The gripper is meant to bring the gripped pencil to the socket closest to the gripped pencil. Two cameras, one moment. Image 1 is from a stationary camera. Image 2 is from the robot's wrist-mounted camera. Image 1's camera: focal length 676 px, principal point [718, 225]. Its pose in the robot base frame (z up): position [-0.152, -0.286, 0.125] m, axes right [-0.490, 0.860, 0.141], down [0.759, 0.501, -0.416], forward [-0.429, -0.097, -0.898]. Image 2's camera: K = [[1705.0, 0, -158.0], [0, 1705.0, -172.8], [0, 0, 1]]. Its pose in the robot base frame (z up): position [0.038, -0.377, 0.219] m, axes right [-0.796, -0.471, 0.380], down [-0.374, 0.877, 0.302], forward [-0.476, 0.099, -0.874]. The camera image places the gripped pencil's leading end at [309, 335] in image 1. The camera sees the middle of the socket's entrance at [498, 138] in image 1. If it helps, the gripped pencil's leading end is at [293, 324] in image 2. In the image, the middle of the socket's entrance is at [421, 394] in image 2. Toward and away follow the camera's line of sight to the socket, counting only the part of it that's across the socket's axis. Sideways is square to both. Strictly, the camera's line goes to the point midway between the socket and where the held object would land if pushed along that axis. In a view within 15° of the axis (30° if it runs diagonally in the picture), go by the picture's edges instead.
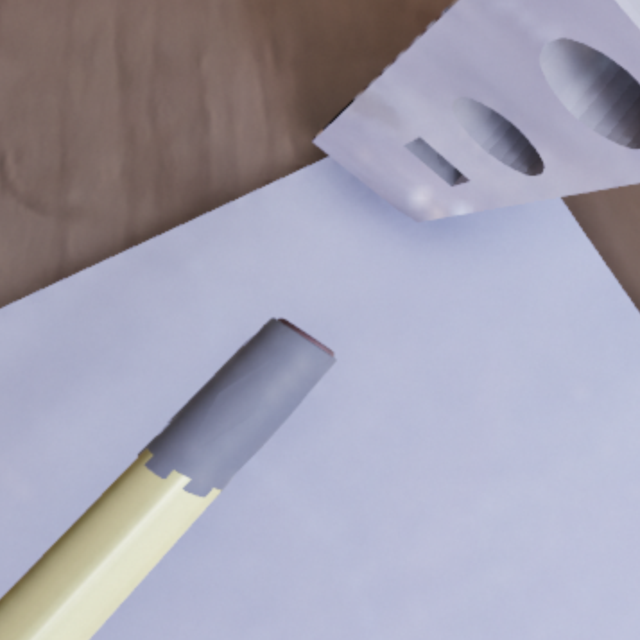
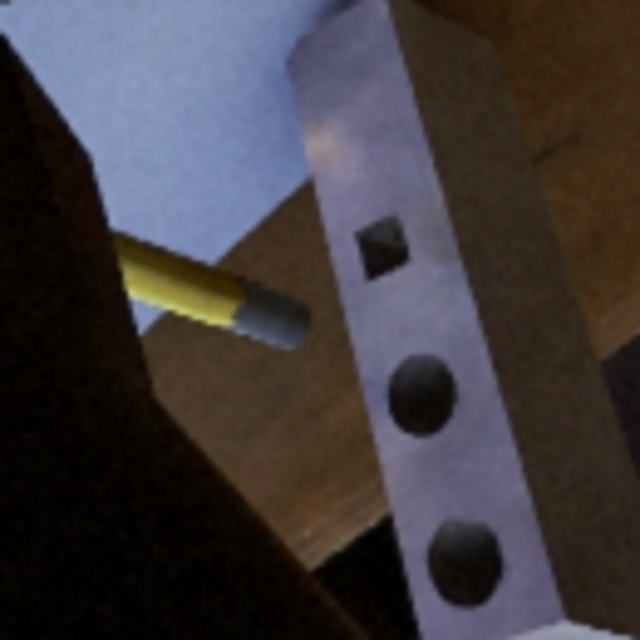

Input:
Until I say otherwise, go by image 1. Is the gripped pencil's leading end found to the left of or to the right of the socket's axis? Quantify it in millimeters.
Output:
0.9 mm left
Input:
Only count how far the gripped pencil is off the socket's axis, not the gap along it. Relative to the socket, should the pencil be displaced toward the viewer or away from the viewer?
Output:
Toward the viewer
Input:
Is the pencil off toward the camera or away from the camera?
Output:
away from the camera
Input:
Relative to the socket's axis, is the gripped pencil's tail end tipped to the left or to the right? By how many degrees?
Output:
1° left
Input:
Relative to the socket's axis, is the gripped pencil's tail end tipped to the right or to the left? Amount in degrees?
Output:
1° left
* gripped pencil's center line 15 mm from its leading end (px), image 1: [179, 474]
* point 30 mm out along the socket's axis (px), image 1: [291, 369]
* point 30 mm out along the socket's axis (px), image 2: [282, 347]
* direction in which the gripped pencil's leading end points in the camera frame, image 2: [0.79, 0.38, 0.49]
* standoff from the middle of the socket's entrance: 26.8 mm
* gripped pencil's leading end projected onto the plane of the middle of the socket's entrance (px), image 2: [415, 367]
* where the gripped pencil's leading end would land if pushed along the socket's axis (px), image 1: [483, 142]
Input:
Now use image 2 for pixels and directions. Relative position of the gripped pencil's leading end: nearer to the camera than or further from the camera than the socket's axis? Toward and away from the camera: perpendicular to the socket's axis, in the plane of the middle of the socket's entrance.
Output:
further
